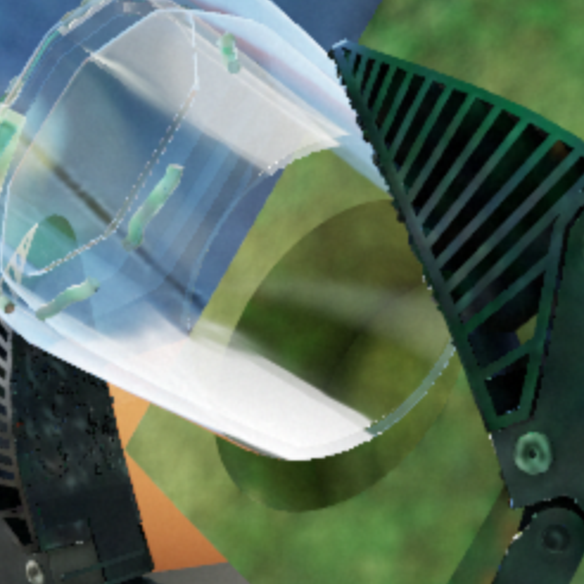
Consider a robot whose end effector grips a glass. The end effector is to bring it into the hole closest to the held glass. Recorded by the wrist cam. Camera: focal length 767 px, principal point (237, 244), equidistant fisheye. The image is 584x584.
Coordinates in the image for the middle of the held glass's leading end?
(314, 287)
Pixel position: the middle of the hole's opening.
(328, 346)
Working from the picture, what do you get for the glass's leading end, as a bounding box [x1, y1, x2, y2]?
[181, 135, 478, 460]
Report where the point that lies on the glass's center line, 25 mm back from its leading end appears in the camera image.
(244, 239)
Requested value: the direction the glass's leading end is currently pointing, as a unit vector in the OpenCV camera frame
[0.60, 0.40, 0.69]
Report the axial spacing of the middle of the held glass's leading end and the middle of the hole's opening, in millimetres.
12.2
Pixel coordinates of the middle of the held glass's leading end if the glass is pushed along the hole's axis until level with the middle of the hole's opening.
(350, 312)
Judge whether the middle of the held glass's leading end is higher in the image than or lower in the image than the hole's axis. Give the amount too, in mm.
9.0 mm higher
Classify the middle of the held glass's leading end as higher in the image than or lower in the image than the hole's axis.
higher
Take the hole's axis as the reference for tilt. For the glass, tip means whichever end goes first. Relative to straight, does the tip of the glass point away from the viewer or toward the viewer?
away
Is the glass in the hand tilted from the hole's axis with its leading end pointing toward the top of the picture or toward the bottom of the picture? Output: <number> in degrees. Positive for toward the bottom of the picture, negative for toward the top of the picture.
0
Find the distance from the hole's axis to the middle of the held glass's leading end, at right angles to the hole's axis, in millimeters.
9.0
